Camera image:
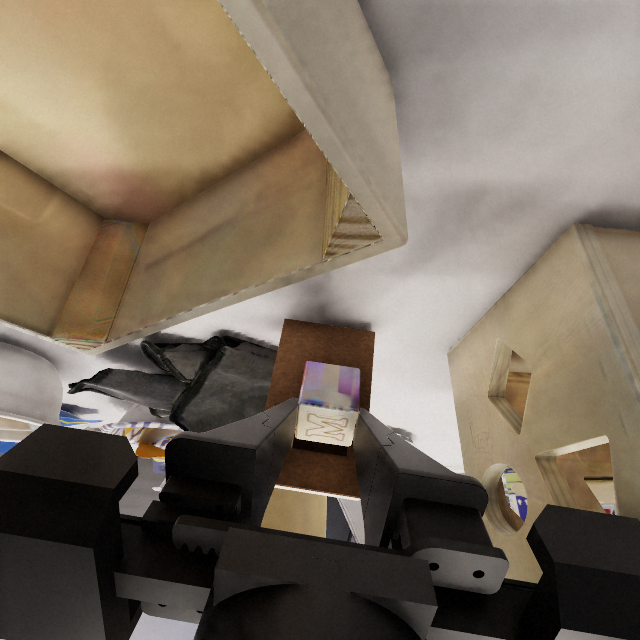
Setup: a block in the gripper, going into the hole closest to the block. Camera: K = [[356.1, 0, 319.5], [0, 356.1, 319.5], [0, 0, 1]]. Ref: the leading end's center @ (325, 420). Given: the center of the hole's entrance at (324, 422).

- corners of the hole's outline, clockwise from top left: (300, 391), (355, 399), (349, 457), (290, 447)
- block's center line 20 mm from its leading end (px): (329, 397)
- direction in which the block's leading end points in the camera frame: [-0.10, 0.77, 0.63]

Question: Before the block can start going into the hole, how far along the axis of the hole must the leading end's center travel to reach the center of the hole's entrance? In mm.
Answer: Unclear from nearly end-on: roughly 0 to 22 mm. A look from the side would help.
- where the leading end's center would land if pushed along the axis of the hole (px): (324, 423)

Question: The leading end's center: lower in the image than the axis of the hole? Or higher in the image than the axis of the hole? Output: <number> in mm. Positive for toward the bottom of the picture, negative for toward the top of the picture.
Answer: 0.1

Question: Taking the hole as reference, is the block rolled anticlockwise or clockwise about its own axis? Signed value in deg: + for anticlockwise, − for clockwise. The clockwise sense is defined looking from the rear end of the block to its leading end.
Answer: 0.5

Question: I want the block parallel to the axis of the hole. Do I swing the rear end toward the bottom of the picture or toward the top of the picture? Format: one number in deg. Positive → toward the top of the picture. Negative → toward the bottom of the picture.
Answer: -21.9

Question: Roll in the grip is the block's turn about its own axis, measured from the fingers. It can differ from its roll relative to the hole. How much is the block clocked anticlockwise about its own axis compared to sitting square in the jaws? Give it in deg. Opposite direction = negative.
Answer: 0.8
